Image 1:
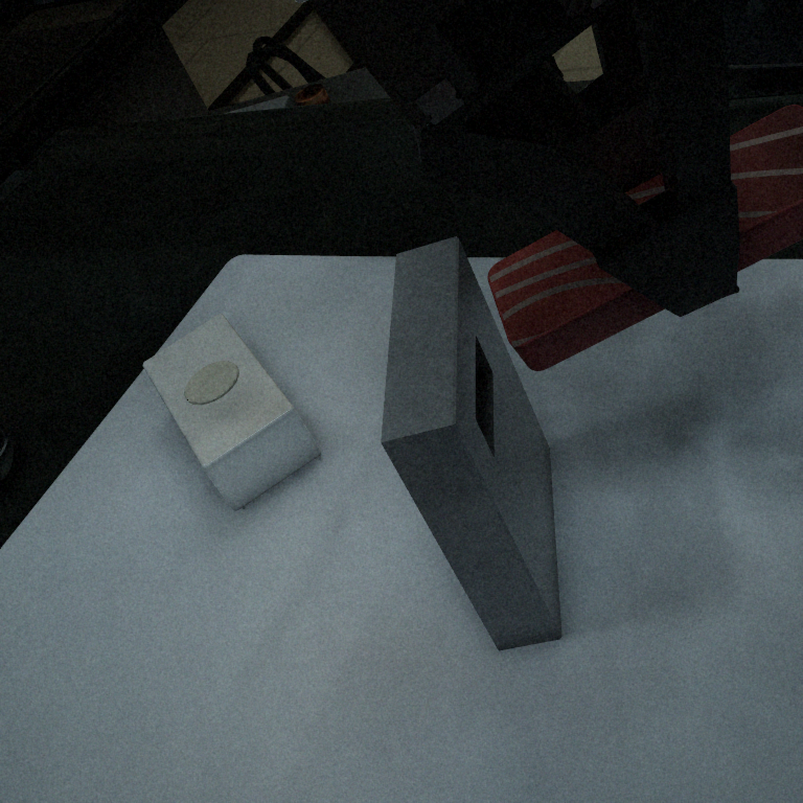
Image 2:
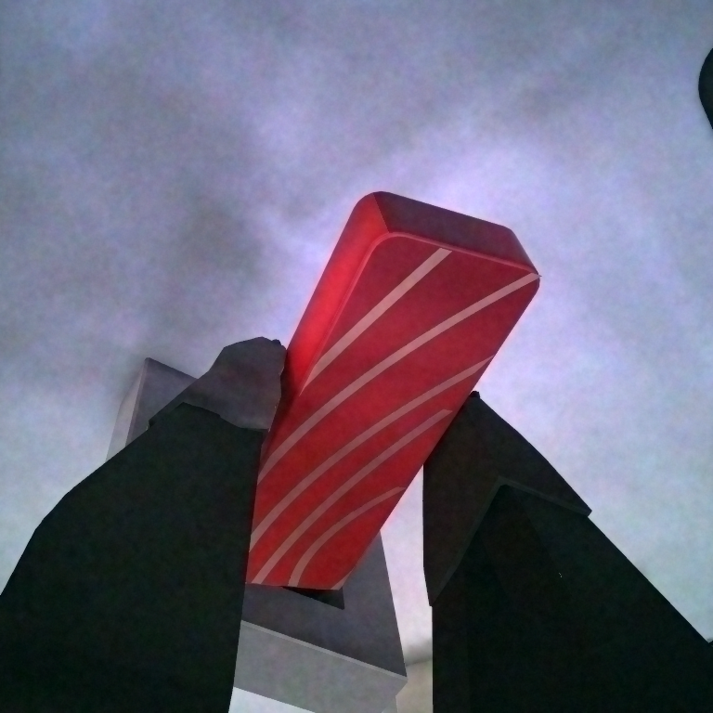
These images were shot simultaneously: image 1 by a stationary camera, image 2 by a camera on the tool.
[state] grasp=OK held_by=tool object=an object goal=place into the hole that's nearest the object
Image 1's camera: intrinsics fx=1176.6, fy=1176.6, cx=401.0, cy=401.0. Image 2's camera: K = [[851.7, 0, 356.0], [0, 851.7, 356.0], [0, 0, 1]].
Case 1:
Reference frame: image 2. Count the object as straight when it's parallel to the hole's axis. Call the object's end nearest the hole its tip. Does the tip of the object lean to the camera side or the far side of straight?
It leans to the far side, by 12°.
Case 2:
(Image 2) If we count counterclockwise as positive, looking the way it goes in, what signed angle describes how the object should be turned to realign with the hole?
-10°
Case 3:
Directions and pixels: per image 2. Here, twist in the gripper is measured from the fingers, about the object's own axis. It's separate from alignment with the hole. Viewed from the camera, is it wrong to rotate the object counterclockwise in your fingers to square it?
Yes
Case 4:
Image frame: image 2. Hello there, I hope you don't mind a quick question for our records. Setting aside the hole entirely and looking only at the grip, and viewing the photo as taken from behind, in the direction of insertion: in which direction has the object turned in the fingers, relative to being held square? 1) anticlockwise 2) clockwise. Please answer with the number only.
1
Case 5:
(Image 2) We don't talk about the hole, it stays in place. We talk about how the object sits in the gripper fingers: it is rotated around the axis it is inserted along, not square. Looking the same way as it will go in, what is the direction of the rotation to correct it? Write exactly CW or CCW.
CW
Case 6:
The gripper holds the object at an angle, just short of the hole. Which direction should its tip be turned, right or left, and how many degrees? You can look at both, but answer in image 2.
Left, 4 degrees
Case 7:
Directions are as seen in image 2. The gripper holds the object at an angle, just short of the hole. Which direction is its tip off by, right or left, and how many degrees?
Right, 4 degrees
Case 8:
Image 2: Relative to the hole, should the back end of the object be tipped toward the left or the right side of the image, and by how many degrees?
Toward the right side, 4 degrees
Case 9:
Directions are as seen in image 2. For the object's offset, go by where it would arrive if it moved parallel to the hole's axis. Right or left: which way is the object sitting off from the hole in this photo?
left
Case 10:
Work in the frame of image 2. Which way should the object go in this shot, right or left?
It should go right.
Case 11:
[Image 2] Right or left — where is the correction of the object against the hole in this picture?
Right
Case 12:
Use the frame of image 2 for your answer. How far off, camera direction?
14.2 mm too close to the camera.
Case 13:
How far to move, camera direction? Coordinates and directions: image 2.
14.2 mm away from the camera.
